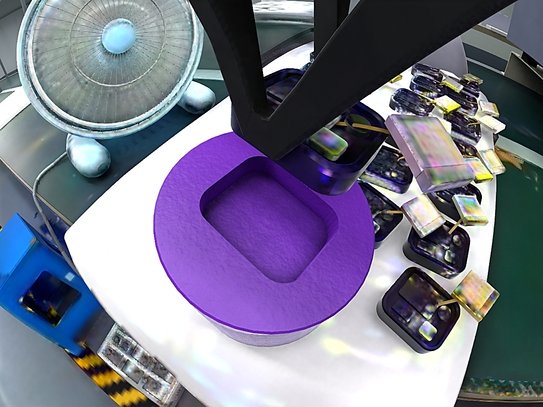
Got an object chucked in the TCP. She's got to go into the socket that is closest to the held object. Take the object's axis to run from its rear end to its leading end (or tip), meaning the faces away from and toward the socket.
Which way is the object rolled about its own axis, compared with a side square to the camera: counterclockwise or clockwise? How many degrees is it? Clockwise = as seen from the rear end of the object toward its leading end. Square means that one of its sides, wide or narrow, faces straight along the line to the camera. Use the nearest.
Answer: 24° clockwise
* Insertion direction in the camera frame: [-0.17, 0.48, 0.86]
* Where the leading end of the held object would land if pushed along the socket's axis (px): (289, 178)
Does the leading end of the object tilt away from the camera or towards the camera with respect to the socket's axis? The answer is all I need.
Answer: Towards
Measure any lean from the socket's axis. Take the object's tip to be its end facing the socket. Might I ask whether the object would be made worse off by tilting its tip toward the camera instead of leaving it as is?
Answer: Yes
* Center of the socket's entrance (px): (271, 212)
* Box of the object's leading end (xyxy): [219, 87, 382, 209]
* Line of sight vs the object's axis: 50°
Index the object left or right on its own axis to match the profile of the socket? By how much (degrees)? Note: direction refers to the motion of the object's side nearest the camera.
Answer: 0°
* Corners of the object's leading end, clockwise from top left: (219, 125), (287, 87), (382, 147), (333, 209)
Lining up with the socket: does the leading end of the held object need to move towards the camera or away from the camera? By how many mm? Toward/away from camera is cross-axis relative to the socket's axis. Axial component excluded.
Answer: 20 mm towards
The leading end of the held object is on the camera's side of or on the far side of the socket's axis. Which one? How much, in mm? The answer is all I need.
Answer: 20 mm to the far side
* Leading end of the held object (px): (306, 134)
